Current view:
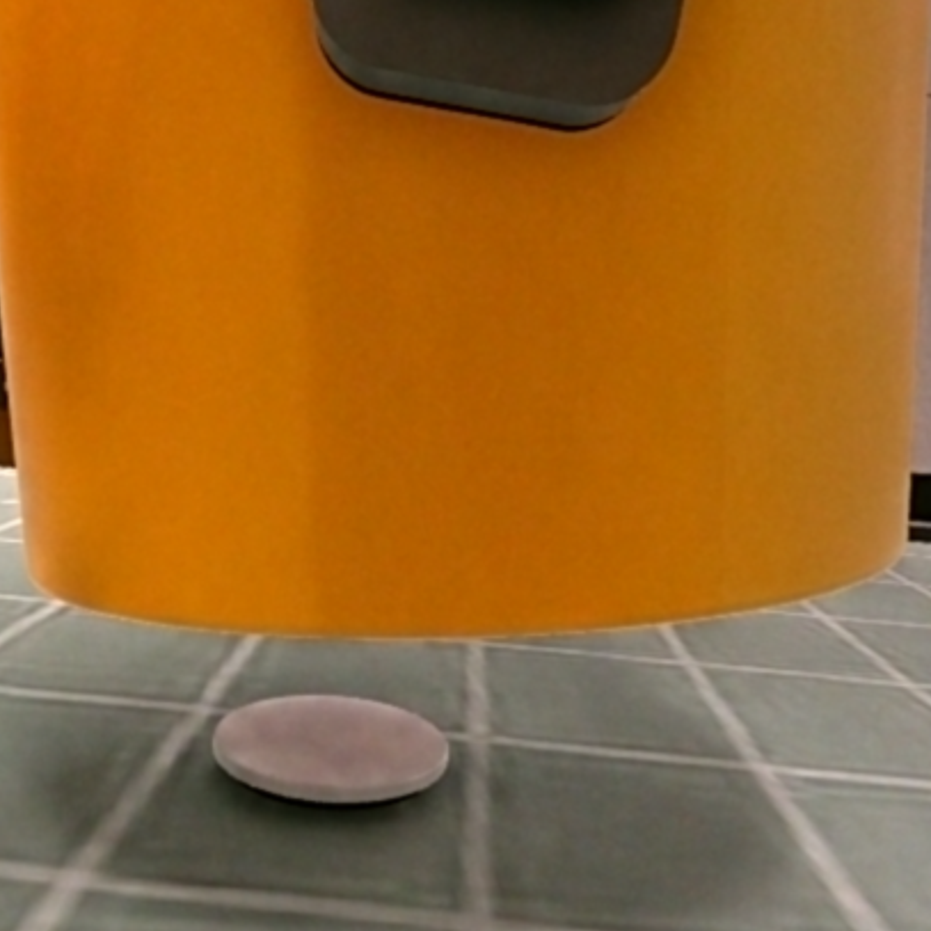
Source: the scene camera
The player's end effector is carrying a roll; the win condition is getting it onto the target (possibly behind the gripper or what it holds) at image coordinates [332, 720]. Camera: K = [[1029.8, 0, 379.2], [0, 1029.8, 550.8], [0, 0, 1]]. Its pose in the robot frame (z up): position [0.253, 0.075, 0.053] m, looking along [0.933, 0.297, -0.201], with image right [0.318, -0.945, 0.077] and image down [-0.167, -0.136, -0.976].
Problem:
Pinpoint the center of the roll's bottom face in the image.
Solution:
(452, 539)
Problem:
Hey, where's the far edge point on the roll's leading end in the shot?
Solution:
(442, 492)
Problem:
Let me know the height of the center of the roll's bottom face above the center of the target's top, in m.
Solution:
0.0240 m
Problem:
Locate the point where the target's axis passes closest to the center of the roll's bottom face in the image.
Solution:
(346, 529)
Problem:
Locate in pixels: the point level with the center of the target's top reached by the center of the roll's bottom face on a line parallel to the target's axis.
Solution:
(434, 732)
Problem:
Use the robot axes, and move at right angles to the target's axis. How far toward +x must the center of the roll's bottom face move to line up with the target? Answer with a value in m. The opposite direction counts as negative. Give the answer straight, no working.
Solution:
-0.0026
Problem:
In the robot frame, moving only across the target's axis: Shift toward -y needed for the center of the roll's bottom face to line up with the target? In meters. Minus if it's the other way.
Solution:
-0.0124
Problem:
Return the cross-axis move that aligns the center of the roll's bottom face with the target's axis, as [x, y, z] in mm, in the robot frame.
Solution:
[-2.6, 12.4, 0.0]
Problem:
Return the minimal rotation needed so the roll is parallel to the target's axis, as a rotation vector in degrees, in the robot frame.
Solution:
[7, 0, 0]
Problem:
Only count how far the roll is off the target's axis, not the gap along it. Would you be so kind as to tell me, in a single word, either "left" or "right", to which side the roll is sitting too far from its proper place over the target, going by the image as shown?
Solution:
right
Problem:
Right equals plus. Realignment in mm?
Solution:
-12.6 mm
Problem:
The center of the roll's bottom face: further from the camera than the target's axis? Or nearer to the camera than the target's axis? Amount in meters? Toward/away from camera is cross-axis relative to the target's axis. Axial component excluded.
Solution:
Nearer, 0.0011 m
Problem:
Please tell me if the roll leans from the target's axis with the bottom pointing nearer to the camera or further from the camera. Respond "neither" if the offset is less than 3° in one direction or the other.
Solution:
neither
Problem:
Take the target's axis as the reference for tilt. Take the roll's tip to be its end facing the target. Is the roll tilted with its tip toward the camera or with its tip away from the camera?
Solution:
It's tilted 2° with its tip toward the camera.
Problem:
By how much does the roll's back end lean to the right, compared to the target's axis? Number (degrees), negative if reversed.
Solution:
-7
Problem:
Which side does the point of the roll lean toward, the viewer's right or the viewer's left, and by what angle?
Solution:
The viewer's right, 7°
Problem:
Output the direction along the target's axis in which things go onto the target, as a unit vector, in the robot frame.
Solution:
[0.00, 0.00, -1.00]
